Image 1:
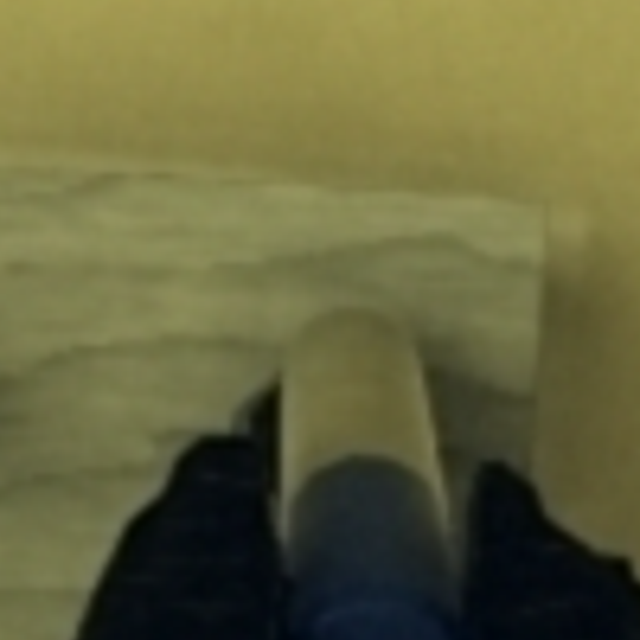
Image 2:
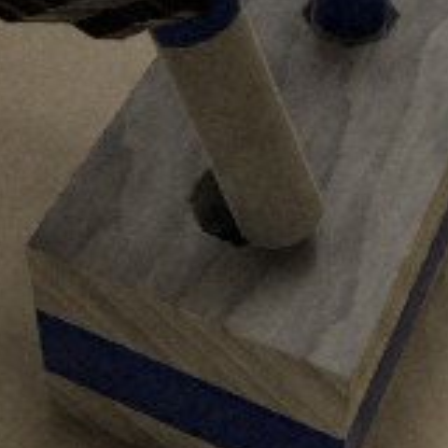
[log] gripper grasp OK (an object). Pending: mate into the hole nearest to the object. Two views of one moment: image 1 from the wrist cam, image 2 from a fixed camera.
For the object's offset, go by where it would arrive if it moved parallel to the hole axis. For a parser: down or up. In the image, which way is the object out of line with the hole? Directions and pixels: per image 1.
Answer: up
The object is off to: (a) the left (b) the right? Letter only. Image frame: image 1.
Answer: b
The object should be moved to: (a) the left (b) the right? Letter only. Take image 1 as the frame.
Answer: a
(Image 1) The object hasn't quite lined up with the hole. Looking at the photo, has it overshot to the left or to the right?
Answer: It has overshot to the right.
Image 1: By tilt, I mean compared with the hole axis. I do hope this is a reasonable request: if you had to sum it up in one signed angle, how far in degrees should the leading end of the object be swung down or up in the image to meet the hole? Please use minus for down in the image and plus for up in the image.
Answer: -19.8°
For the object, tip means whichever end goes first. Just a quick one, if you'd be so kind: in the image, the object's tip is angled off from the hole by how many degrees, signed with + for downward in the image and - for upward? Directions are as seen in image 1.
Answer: -19.8°
